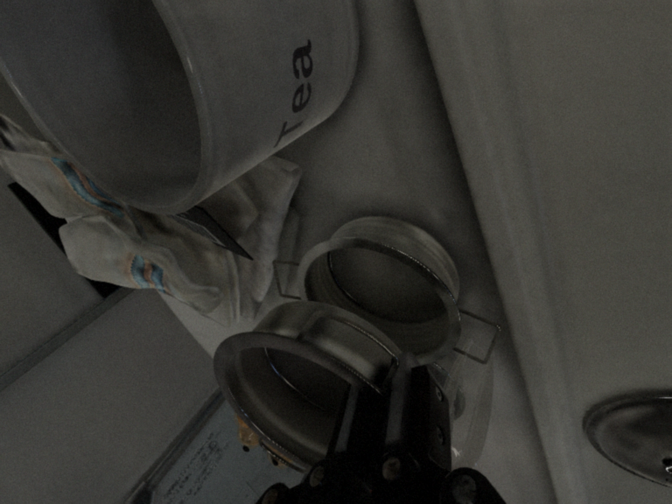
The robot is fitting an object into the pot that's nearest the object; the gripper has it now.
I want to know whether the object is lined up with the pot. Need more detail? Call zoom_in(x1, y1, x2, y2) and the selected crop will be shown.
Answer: zoom_in(180, 154, 530, 504)
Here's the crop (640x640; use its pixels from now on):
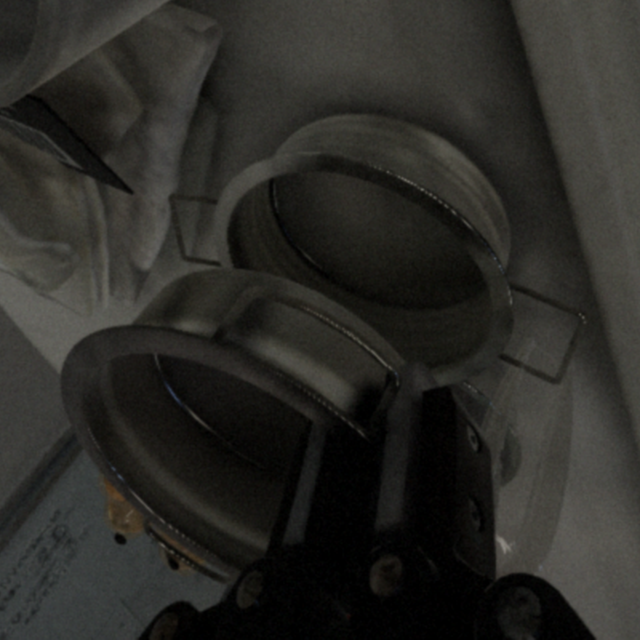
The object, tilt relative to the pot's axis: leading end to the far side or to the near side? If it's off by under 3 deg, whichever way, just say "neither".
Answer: Far side
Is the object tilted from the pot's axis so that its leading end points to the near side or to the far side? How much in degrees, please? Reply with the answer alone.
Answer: Far side, 5.8 deg
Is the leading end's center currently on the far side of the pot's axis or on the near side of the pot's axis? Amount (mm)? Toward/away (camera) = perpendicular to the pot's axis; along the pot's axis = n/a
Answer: Far side, 4 mm
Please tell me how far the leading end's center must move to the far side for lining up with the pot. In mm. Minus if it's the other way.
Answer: -4
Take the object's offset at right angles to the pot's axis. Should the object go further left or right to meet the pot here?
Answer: right
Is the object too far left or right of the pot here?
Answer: left
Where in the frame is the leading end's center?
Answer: (281, 386)
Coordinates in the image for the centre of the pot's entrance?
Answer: (347, 285)
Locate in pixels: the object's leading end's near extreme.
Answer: (327, 292)
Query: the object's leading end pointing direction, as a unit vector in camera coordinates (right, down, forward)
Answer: [0.40, -0.51, 0.76]
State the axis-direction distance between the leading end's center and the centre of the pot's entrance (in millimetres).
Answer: 39 mm
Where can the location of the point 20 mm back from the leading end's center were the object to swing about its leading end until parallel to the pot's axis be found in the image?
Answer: (246, 452)
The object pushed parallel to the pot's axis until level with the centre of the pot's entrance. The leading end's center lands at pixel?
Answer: (333, 286)
